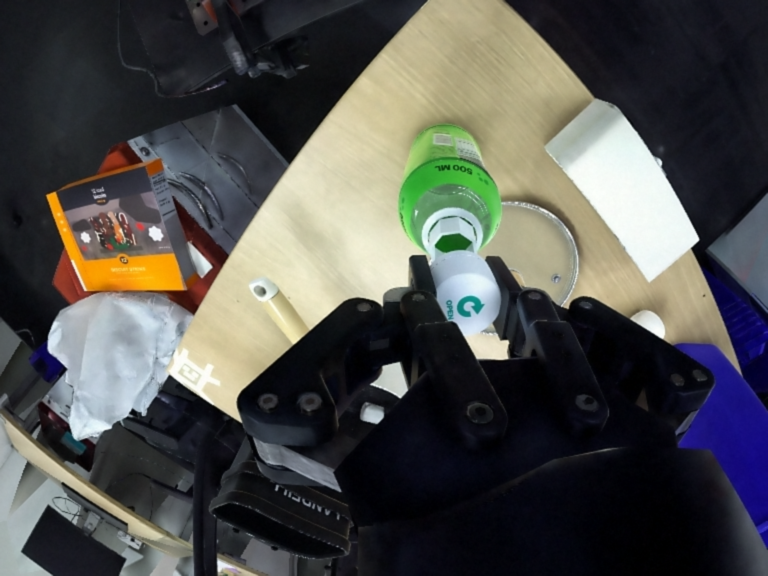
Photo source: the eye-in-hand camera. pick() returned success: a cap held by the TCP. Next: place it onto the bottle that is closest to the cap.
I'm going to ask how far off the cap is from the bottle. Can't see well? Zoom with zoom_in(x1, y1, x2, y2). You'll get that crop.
zoom_in(400, 200, 530, 330)
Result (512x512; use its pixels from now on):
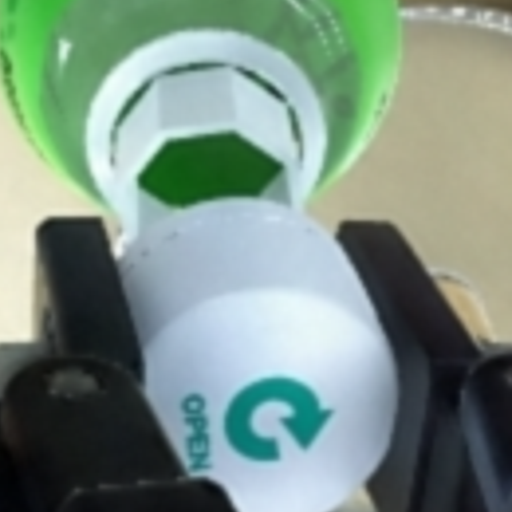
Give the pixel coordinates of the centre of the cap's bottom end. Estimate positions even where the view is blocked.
x=227, y=319
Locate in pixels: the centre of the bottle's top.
x=212, y=208
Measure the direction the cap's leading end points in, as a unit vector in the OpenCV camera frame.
[0.00, -0.50, 0.86]
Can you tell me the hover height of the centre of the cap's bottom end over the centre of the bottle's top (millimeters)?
25.5 mm
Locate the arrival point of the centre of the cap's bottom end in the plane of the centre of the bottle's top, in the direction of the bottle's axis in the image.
x=218, y=210
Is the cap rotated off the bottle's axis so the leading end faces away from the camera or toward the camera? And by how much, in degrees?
away, 2°
